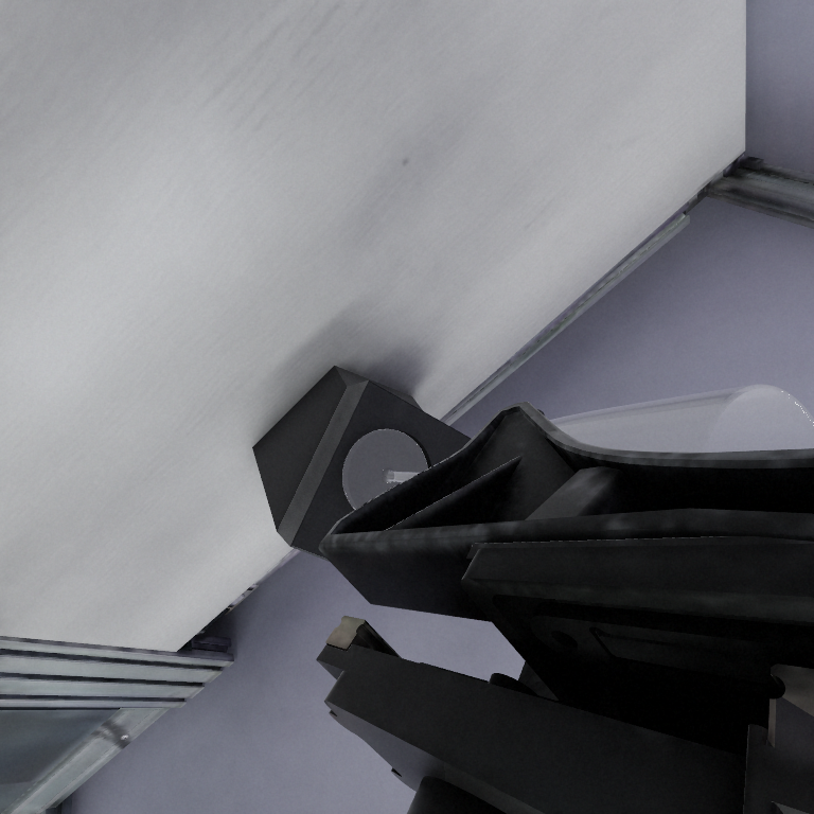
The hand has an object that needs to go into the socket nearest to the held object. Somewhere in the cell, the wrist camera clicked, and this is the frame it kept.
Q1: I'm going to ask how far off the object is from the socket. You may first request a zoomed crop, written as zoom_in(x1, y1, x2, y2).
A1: zoom_in(300, 380, 490, 570)
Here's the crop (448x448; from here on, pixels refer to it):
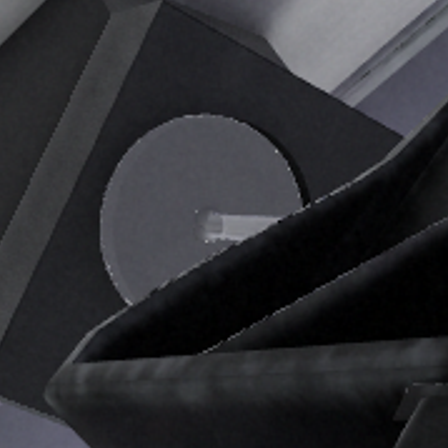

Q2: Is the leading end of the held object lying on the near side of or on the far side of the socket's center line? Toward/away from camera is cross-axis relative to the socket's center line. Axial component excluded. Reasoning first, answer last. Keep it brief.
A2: Leading end at [204, 224], socket at [217, 225]
Gap along the axis ≈ 3.8 mm
Pushed straight in, it lands at [198, 223]
Its miss has a component of 18.2 px to the near side
Scale that way ≈ 3.48 px/mm
Offset = 18.2 / 3.48 = 5.2 mm
Final answer: near side

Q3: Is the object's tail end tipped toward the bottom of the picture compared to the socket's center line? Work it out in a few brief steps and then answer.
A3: Leading end at [204, 224]
20 mm back along its center line: [236, 227]
If it were straight, that would be at [236, 231]
The difference has a component of 3.9 px toward the top of the picture
At about 4.18 px/mm, that's 3.9 / 4.18 = 0.9 mm
Its tail end leans asin(0.9 / 20) = 3° that way, so its leading end points toward the bottom of the picture
Final answer: no
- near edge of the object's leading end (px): [101, 202]
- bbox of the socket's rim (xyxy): [113, 116, 312, 334]
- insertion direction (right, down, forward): [-0.43, 0.05, 0.90]
